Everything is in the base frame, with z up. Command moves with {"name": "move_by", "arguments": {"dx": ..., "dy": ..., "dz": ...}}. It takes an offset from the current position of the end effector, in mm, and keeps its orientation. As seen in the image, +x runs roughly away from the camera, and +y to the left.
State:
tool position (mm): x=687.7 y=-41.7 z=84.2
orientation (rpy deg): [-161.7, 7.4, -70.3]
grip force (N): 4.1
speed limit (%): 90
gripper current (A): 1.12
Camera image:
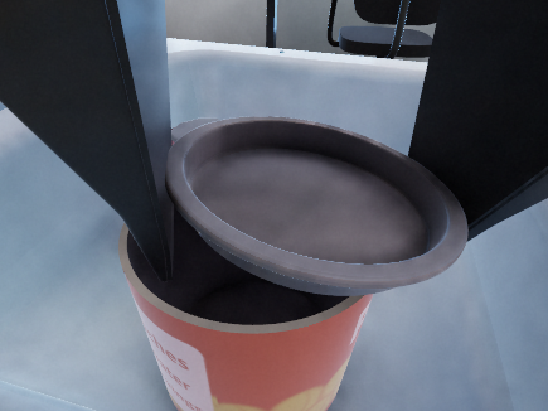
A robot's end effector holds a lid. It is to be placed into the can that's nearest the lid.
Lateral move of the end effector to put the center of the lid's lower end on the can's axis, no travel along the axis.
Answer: {"name": "move_by", "arguments": {"dx": -4.8, "dy": 12.2, "dz": 0.0}}
